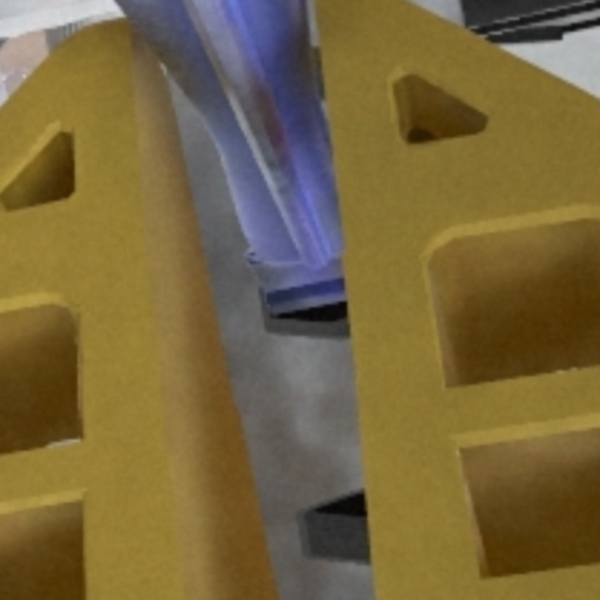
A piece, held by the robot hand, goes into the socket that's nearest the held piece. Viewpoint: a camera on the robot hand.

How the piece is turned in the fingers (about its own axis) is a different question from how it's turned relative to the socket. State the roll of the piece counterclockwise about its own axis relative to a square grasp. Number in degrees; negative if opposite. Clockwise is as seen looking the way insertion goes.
1
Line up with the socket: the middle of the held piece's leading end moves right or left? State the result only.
Right
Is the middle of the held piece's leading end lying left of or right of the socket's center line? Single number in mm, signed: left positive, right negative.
1.3
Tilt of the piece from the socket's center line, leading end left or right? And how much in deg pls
8° right
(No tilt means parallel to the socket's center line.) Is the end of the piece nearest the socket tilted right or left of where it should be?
right
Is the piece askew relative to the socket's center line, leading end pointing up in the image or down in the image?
Down
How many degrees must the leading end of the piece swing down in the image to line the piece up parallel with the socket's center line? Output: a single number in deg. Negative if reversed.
-15
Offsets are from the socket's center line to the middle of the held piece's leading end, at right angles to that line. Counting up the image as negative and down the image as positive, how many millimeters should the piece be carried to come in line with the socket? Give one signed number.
+1.5 mm
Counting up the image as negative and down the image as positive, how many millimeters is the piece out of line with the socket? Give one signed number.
-1.5 mm
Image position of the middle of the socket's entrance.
(340, 300)
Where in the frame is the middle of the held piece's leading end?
(333, 286)
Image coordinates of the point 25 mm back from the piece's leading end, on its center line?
(300, 207)
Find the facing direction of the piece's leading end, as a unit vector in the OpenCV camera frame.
[0.22, 0.29, 0.93]
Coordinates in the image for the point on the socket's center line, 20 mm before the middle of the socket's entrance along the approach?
(352, 307)
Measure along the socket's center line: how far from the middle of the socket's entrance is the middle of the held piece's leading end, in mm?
Hard to tell when looking along the axis: probably 10 to 32 mm. A side view would help.
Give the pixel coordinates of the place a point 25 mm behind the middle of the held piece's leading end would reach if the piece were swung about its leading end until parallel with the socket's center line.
(347, 293)
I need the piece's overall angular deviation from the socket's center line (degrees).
17
